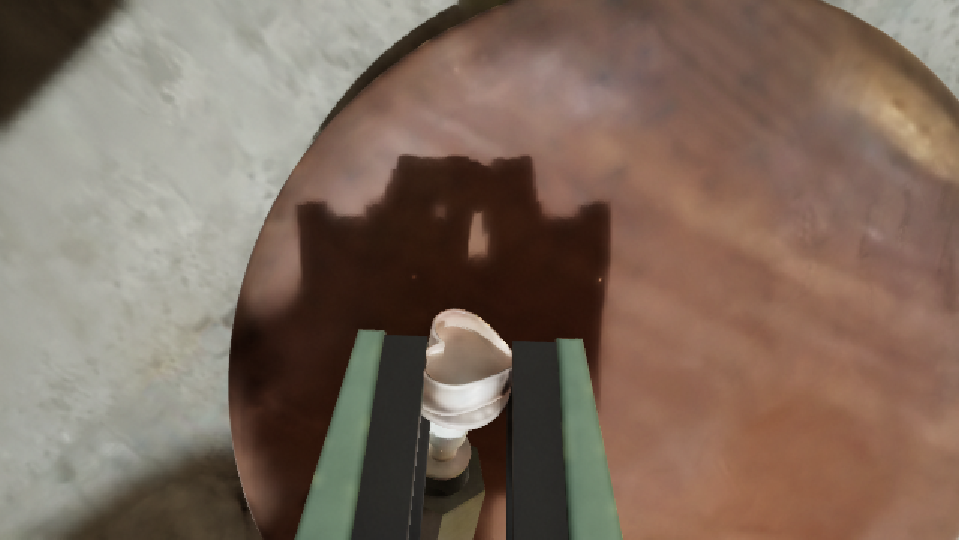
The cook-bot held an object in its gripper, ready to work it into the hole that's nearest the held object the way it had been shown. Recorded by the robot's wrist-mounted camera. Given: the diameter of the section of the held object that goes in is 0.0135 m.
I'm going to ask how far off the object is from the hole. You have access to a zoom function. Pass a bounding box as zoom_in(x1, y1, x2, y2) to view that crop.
zoom_in(290, 170, 660, 540)
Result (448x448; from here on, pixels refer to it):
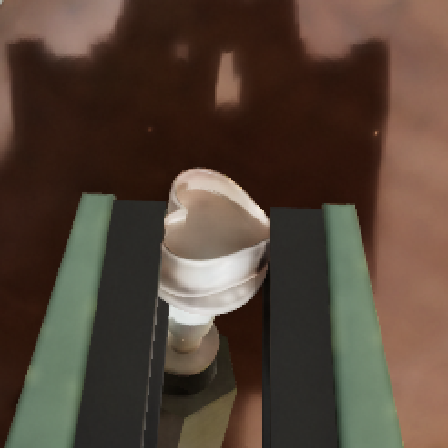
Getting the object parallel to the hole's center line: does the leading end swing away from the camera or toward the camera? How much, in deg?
toward, 16 deg
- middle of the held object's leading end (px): (182,342)
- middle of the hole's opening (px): (177,362)
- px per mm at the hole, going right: 5.2
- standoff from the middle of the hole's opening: 5.5 mm
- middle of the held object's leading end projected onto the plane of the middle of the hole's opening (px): (178,361)
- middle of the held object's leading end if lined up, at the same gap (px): (181,342)
